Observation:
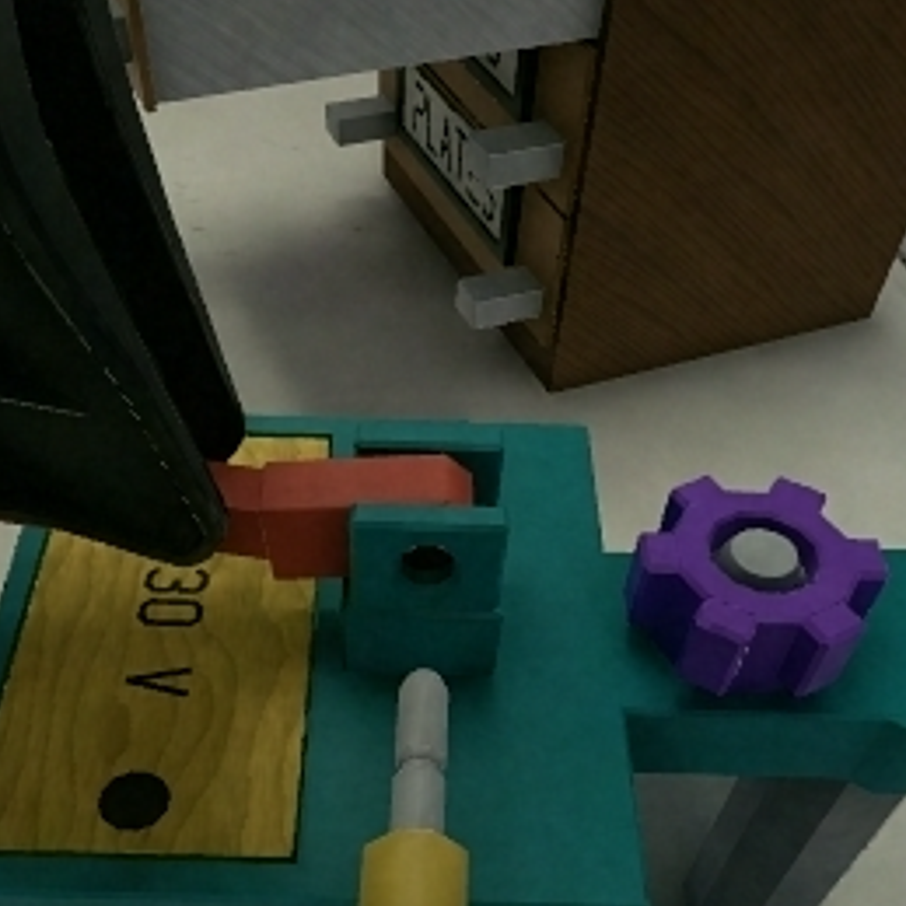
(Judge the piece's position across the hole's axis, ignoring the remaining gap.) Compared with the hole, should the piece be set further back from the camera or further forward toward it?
Further back
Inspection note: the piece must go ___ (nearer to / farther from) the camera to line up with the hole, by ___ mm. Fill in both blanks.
Farther from, 2.1 mm
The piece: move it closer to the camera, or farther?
Farther
